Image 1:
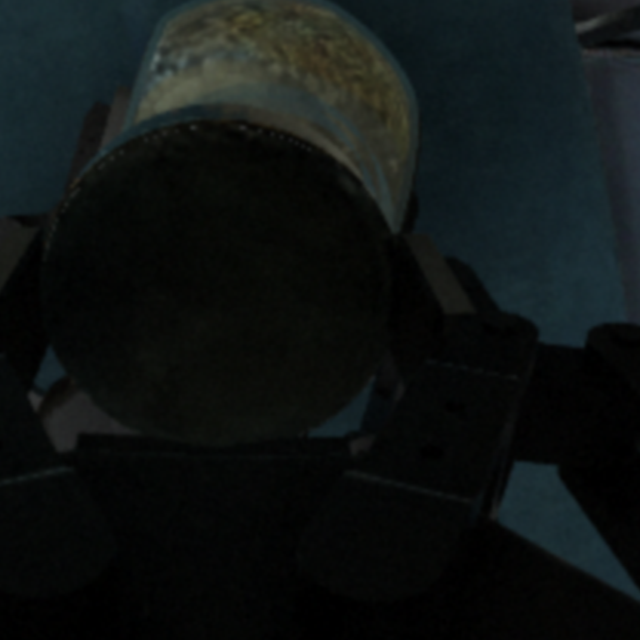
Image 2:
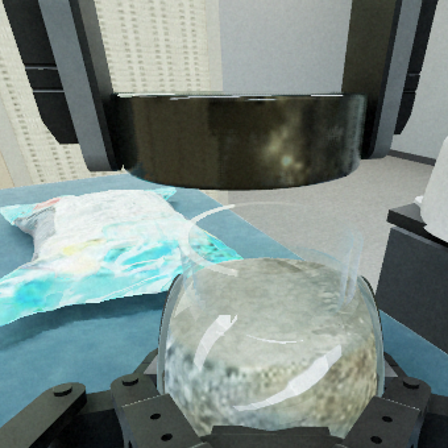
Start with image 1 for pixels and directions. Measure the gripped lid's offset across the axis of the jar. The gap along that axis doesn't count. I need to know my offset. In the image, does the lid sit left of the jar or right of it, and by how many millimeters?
Left of it, 8.3 mm
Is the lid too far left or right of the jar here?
left
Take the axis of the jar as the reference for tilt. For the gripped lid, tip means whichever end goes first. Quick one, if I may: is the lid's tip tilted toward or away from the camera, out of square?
Away
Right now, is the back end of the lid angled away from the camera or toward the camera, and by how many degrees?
Toward the camera, 2 degrees
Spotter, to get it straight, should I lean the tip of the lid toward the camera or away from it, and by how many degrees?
Toward the camera, 2°
